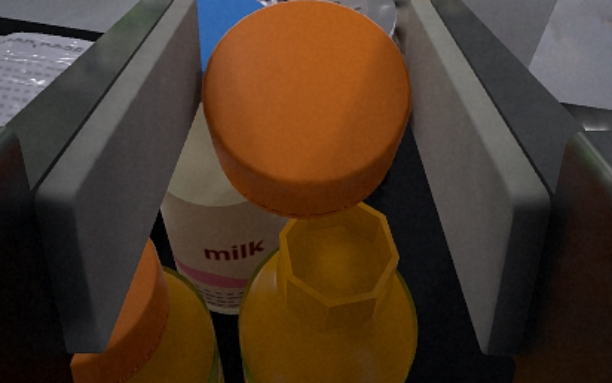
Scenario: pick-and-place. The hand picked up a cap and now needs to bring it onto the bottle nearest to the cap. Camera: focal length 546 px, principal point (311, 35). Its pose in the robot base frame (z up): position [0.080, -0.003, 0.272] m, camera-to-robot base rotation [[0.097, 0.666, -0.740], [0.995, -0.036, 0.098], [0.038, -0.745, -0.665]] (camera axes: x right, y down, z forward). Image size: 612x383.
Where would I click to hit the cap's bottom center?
(305, 126)
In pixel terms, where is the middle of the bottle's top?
(338, 245)
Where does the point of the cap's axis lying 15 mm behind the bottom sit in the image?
(307, 88)
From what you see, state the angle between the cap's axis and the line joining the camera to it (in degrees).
22.8°
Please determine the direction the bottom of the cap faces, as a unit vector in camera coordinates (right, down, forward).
[-0.03, 0.53, 0.84]
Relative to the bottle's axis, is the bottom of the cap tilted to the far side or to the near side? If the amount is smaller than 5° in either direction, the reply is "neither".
Far side
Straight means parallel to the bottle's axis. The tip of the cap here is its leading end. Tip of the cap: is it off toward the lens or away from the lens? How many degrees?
Away from the lens, 15.9°
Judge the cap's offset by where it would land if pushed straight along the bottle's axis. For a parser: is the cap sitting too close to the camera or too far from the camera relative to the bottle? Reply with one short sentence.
It is too far from the camera.
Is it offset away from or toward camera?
Away
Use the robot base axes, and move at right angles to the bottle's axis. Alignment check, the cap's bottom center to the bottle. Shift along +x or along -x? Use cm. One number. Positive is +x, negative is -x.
0.28
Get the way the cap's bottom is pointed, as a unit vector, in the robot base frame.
[-0.27, 0.04, -0.96]
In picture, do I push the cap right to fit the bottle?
Yes
